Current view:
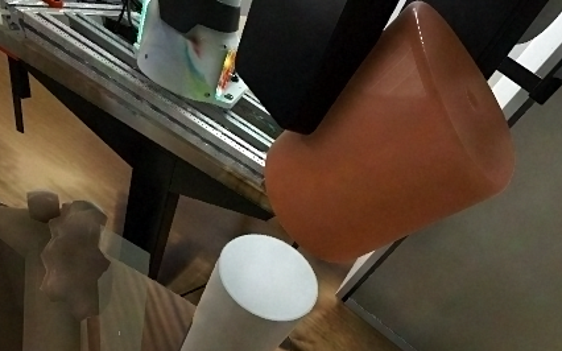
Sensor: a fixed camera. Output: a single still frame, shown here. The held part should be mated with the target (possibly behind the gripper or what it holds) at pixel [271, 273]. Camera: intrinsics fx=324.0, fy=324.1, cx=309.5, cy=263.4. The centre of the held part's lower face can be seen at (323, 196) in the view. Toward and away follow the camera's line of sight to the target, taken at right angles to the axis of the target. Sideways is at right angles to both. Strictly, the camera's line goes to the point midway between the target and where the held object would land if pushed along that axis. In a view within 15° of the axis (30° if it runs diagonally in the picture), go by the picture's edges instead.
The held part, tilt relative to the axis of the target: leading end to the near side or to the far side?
far side

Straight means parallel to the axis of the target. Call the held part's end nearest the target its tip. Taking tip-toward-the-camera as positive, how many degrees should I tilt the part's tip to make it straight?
11 degrees
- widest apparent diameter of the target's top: 107 px
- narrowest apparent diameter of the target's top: 78 px

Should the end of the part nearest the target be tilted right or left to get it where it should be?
right

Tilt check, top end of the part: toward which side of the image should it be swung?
Left
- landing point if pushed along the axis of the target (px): (272, 274)
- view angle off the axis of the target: 44°
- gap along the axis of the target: 2.67 cm
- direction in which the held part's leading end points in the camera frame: [-0.63, 0.28, 0.72]
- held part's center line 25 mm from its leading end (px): (440, 121)
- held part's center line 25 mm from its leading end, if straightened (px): (405, 70)
